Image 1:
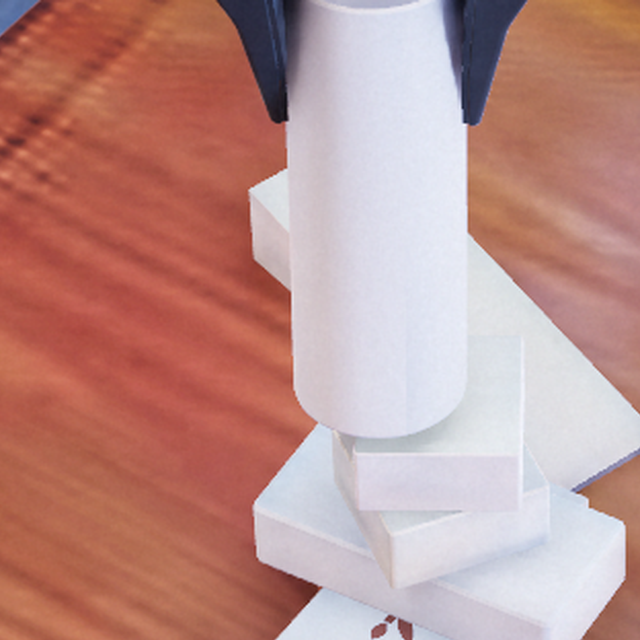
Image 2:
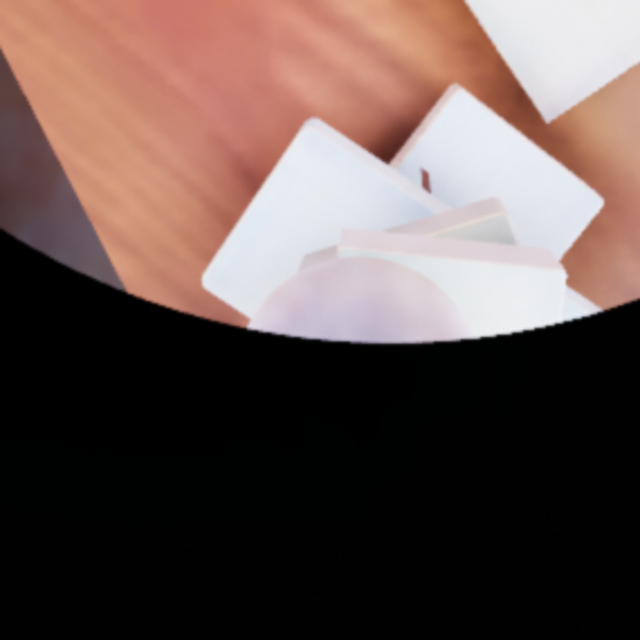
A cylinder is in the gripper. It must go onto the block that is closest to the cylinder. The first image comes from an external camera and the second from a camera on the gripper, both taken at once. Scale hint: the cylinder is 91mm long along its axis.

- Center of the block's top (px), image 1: (439, 393)

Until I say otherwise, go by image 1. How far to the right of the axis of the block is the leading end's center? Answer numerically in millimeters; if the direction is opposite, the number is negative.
-10

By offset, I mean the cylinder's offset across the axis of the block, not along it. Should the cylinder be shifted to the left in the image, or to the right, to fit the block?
It should be shifted to the right.
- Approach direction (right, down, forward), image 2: [-0.02, -0.13, 0.99]
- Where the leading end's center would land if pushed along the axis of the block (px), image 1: (381, 396)
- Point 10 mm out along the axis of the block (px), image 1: (437, 352)
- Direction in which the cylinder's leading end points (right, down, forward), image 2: [-0.03, -0.04, 1.00]

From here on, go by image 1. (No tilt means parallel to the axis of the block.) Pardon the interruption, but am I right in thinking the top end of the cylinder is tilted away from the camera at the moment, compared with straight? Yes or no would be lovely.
Yes

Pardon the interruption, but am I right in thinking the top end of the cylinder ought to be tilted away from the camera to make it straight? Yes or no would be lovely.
No
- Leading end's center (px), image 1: (380, 384)
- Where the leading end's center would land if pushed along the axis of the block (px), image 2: (358, 370)
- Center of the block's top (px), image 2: (439, 373)
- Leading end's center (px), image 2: (358, 377)
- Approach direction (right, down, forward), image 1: [0.00, 0.70, 0.72]
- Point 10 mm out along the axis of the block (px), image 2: (443, 395)
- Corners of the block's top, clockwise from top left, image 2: (336, 245), (568, 269), (540, 497), (312, 475)
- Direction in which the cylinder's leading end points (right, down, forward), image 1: [0.00, 0.76, 0.65]
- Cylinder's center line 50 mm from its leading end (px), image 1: (372, 156)
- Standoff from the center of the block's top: 3 mm

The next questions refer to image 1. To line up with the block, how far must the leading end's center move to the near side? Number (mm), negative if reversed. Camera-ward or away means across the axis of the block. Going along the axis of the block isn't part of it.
0
